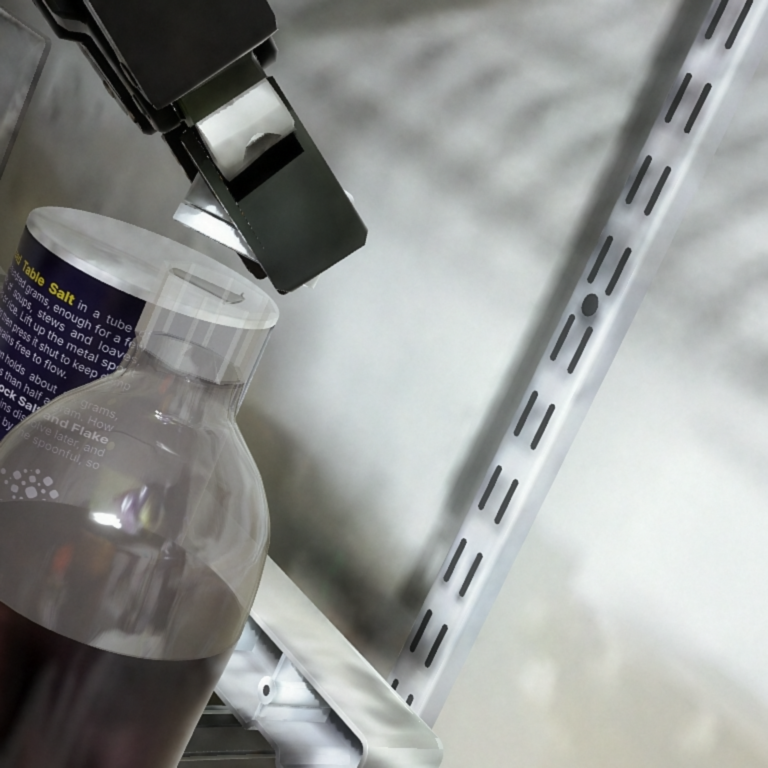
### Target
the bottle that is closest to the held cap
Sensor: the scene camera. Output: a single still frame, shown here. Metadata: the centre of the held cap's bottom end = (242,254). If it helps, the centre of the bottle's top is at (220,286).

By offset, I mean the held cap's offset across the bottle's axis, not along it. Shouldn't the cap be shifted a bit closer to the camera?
No
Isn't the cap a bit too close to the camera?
Yes
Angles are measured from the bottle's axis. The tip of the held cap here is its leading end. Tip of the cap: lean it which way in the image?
Right
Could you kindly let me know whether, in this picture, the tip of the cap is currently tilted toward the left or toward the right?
The tip is tilted toward the left.
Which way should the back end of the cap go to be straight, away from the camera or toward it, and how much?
Toward the camera, 14 degrees.
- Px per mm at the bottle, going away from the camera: 1.2
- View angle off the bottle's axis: 76°
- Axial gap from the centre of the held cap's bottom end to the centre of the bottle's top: 12.3 mm
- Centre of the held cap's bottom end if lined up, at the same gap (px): (242,234)
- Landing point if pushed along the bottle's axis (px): (220,308)
